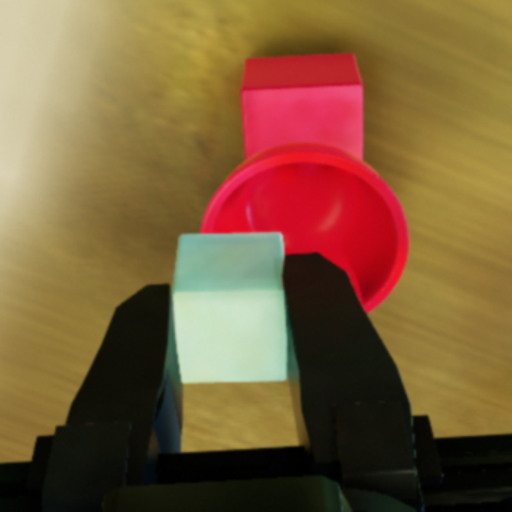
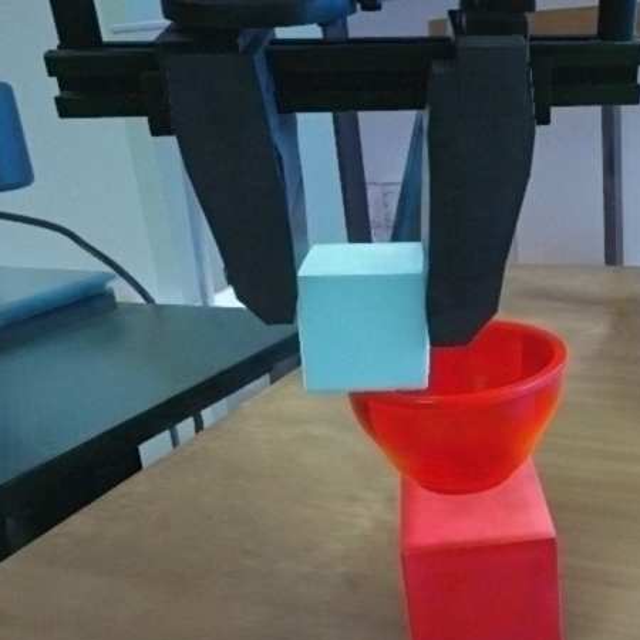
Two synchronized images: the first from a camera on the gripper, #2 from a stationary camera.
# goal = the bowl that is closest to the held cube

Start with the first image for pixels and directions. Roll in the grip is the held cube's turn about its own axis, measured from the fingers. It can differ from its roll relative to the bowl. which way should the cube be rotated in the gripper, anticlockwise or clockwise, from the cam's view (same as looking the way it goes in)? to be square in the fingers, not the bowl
anticlockwise
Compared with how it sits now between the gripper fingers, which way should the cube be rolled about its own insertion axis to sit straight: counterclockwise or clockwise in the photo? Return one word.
counterclockwise
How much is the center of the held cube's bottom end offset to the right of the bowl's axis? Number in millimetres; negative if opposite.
-16
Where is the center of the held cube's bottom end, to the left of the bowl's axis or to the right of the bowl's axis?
Left
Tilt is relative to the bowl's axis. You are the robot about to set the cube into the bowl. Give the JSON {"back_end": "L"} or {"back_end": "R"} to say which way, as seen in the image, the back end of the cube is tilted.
{"back_end": "R"}
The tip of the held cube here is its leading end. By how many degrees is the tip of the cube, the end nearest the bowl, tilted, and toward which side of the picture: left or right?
3° to the left
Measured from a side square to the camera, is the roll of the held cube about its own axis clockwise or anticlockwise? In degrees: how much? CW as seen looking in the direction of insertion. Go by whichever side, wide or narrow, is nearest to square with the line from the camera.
2° anticlockwise
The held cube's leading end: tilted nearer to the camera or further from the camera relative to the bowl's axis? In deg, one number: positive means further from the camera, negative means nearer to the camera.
-1
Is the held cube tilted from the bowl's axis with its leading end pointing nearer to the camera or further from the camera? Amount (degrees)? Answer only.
1° nearer
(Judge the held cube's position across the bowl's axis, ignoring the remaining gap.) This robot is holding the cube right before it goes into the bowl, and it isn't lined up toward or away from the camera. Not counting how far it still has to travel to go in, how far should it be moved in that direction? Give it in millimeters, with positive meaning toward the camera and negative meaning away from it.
+8 mm
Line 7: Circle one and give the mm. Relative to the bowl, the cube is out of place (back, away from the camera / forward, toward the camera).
Back, away from the camera, 8 mm
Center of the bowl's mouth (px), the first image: [303, 248]
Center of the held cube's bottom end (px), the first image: [231, 275]
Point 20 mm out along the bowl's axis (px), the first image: [305, 298]
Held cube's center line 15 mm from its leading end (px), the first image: [231, 314]
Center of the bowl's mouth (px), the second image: [453, 355]
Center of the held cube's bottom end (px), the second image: [371, 369]
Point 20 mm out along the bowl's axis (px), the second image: [444, 261]
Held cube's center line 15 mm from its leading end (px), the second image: [366, 297]
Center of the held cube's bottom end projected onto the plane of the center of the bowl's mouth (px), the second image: [371, 373]
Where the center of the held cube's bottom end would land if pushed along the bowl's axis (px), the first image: [232, 273]
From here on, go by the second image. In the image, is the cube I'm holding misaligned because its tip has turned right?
No
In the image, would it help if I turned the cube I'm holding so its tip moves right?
Yes
